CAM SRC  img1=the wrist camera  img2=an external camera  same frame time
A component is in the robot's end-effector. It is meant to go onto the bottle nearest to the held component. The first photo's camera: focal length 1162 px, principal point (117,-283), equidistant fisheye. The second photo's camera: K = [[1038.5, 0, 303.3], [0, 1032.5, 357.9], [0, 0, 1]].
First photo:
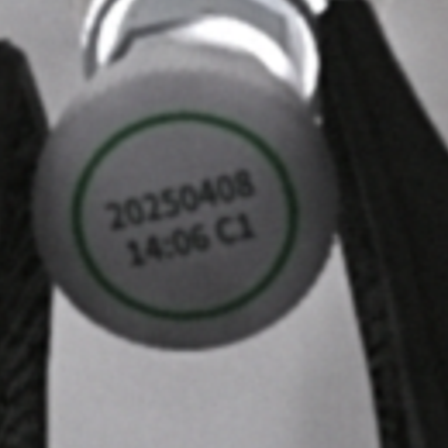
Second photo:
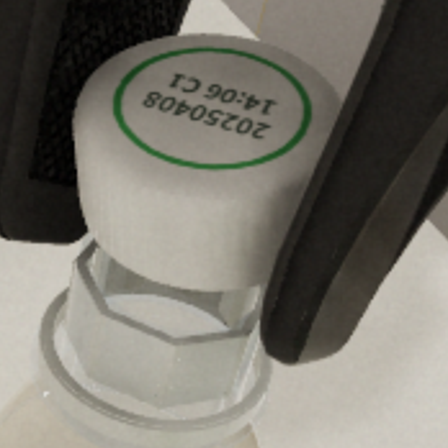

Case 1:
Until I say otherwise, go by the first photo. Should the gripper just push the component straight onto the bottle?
No. Tilt the component's back end 2° to the left and 13° further from the camera, pivoting on its leading end. Move the component 3.3 mm nearer to the camera. Then guide it straight on.
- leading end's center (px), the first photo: (187,179)
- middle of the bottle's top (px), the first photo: (196,113)
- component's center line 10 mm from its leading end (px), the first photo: (185,206)
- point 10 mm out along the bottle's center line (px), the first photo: (189,152)
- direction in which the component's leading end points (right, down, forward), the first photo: [0.08, 0.11, 0.99]
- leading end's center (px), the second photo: (211,200)
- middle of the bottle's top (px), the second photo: (177,272)
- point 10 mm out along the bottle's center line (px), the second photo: (193,208)
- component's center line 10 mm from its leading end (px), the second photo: (212,135)
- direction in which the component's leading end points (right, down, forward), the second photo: [-0.09, 0.63, 0.77]
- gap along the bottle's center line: 10.0 mm
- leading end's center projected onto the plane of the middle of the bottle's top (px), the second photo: (194,263)
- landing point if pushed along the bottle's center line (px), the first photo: (195,138)
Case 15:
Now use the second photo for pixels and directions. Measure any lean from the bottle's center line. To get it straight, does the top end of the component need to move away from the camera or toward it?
Away
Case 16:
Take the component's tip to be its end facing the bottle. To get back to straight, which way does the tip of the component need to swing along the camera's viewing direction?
Toward the camera
